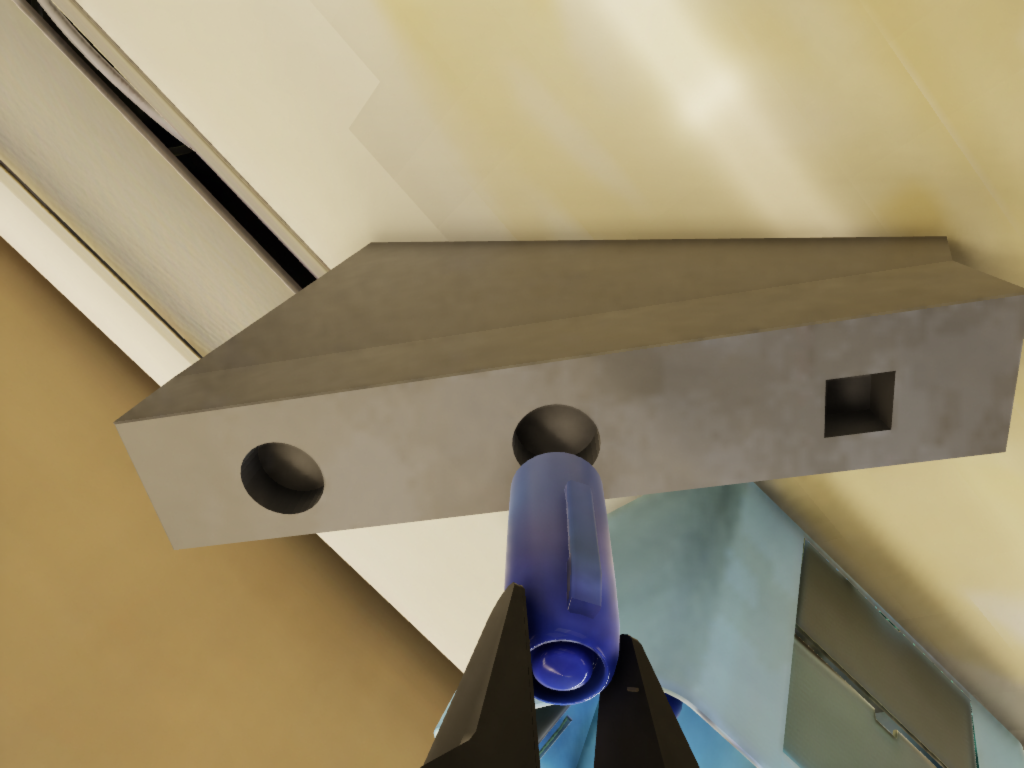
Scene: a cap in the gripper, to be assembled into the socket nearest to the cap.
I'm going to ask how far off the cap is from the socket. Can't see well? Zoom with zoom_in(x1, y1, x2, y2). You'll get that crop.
zoom_in(260, 198, 830, 768)
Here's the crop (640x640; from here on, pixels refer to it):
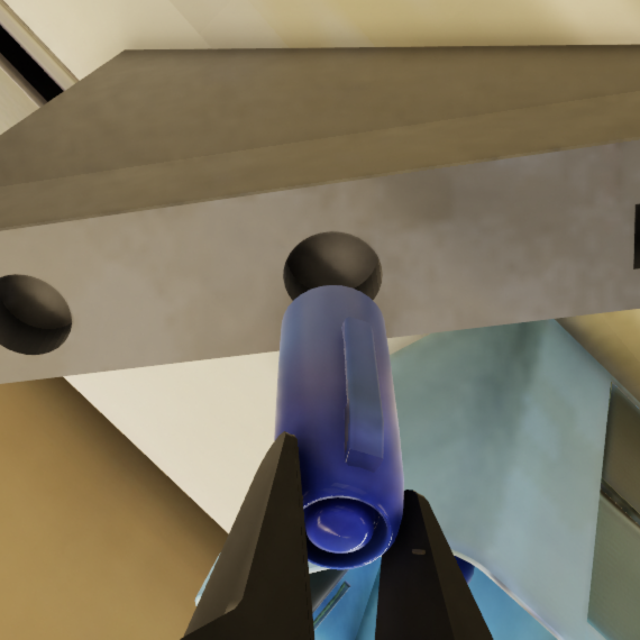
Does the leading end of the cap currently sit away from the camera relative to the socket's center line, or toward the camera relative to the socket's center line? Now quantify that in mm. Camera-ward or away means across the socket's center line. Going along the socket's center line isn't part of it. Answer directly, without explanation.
Toward, 7.2 mm
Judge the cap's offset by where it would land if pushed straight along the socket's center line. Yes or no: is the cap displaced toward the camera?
Yes
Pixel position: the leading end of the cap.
(333,327)
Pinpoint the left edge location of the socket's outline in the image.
(283,277)
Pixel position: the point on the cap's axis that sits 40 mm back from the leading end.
(339,507)
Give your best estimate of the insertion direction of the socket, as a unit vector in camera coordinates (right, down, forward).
[0.04, -0.41, 0.91]
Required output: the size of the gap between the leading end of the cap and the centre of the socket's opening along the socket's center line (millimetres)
31.3 mm
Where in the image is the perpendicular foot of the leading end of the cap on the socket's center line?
(335,361)
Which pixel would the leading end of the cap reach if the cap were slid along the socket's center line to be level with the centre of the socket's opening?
(330,247)
